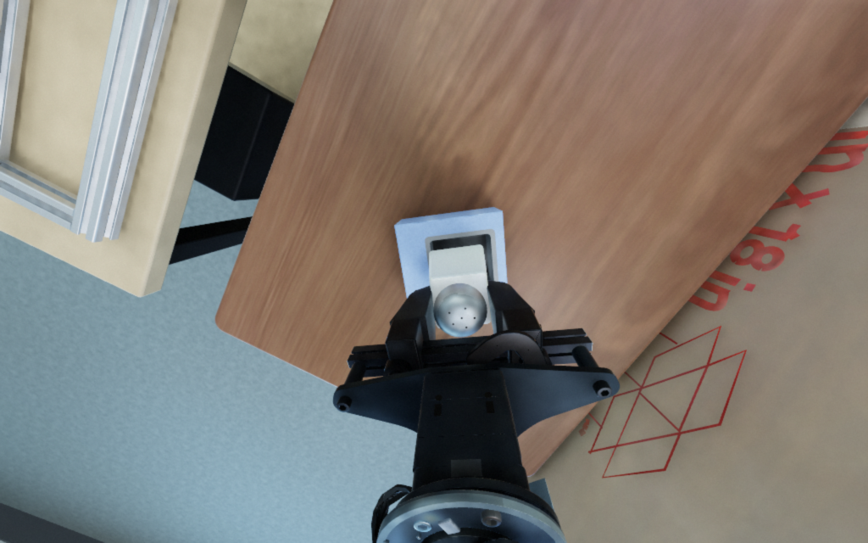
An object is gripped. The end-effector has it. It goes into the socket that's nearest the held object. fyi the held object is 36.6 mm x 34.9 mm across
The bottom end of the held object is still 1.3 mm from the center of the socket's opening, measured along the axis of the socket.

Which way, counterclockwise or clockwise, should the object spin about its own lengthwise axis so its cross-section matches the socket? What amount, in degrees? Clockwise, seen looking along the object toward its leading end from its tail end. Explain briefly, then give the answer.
Across its leading end, its midline runs from [432, 275] to [485, 268]
Matched to the socket, that would run from [432, 274] to [485, 268]
So it's rolled about 1° counterclockwise
Final answer: Clockwise, 1 degree

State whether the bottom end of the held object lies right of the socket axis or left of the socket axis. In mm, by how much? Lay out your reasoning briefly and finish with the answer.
Leading end at [458, 271], socket at [462, 265]
Gap along the axis ≈ 1.3 mm
Pushed straight in, it lands at [458, 271]
Its miss has a component of 5.2 px left
Scale that way ≈ 1.45 px/mm
Offset = 5.2 / 1.45 = 3.6 mm
Final answer: Left, 3.6 mm

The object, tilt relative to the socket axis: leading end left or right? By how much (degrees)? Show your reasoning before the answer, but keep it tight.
Leading end at [458, 271]
50 mm back along its center line: [460, 298]
If it were straight, that would be at [462, 299]
The difference has a component of 1.6 px left
At about 1.91 px/mm, that's 1.6 / 1.91 = 0.8 mm
Its tail end leans asin(0.8 / 50) = 1° that way, so its leading end points right
Final answer: Right, 1 degree

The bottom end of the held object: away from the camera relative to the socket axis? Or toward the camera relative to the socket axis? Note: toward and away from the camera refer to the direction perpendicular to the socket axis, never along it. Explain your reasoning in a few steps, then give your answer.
Leading end at [458, 271], socket at [462, 265]
Gap along the axis ≈ 1.3 mm
Pushed straight in, it lands at [458, 271]
Its miss has a component of 5.2 px away from the camera
Scale that way ≈ 1.38 px/mm
Offset = 5.2 / 1.38 = 3.8 mm
Final answer: Away

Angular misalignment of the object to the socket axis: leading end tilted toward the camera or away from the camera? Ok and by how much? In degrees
Away, 1 degree

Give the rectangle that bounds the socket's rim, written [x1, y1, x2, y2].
[429, 233, 494, 295]

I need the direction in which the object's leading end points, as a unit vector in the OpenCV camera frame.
[0.06, -0.28, 0.96]

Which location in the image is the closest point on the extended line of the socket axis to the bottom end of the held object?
[462, 265]
